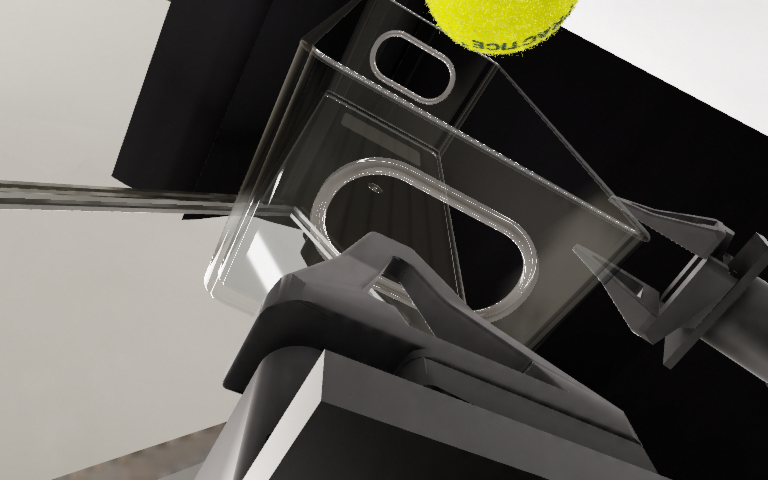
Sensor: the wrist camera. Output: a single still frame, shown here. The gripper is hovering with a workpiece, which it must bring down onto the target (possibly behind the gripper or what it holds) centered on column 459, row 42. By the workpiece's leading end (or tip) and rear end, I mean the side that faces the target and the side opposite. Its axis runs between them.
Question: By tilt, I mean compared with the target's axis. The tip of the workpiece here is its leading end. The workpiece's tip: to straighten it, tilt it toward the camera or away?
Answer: Away, by 3°.
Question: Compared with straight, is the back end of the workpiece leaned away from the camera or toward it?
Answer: Away from the camera
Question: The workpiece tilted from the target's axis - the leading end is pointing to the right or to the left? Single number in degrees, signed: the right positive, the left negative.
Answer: 0
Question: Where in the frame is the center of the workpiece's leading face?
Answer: x=451, y=57
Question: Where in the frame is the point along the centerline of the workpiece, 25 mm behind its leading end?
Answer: x=421, y=108
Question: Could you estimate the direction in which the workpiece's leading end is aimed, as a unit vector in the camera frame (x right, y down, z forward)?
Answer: [0.48, -0.77, -0.43]
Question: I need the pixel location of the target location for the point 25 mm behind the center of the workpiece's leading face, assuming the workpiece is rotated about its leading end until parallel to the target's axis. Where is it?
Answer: x=421, y=108
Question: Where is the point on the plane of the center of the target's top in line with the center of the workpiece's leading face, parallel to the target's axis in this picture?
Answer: x=460, y=42
